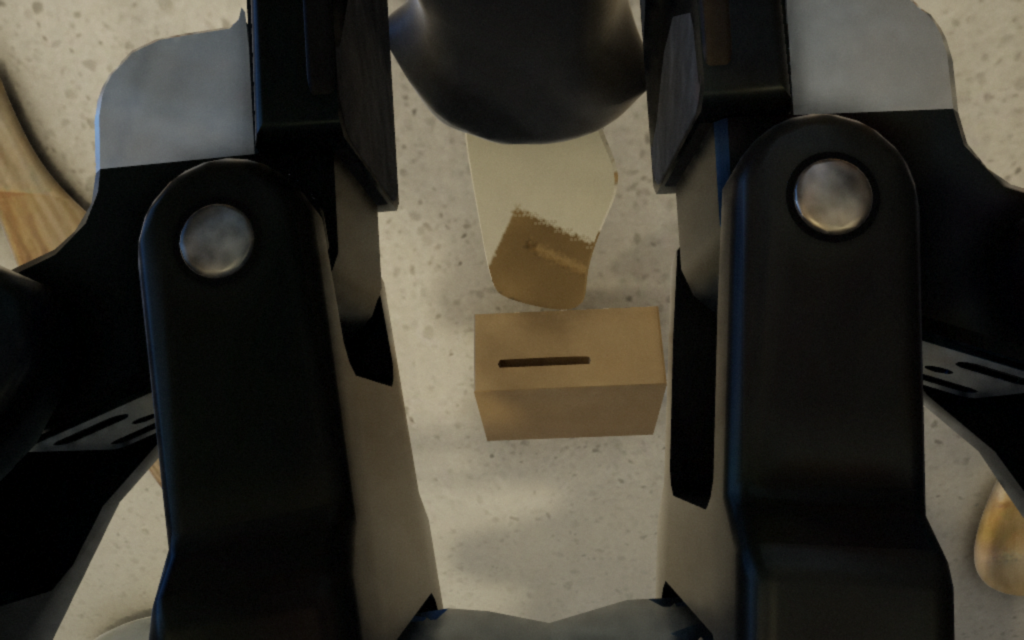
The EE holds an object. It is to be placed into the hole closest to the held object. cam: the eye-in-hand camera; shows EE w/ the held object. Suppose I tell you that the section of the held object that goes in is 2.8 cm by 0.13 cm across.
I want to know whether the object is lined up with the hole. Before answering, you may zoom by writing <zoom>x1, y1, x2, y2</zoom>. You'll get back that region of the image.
<zoom>270, 10, 700, 440</zoom>
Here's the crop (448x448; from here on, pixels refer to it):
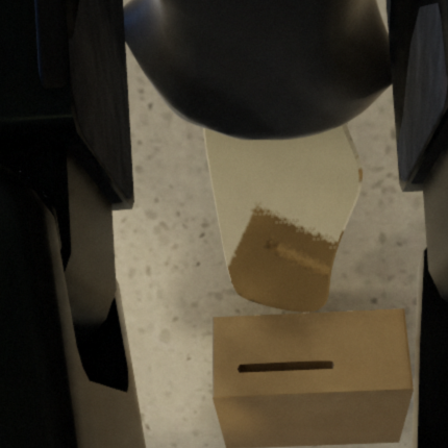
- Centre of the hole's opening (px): (285, 366)
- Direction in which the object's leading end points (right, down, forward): [0.05, 0.20, 0.98]
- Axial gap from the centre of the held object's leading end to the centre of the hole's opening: 6.1 mm
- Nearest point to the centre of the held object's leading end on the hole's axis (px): (285, 358)
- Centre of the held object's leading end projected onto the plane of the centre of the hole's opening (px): (280, 316)
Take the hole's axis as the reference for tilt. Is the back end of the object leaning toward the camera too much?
Yes
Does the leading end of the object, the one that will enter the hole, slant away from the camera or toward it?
away
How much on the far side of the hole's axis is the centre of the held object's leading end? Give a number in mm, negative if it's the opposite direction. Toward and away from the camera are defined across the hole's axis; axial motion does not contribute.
17.2
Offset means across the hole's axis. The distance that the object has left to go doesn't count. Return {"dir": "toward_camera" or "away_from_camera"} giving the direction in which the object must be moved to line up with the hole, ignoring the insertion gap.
{"dir": "toward_camera"}
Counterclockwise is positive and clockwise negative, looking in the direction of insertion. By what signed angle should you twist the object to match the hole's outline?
+14°
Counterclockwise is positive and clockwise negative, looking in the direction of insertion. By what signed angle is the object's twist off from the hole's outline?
-14°
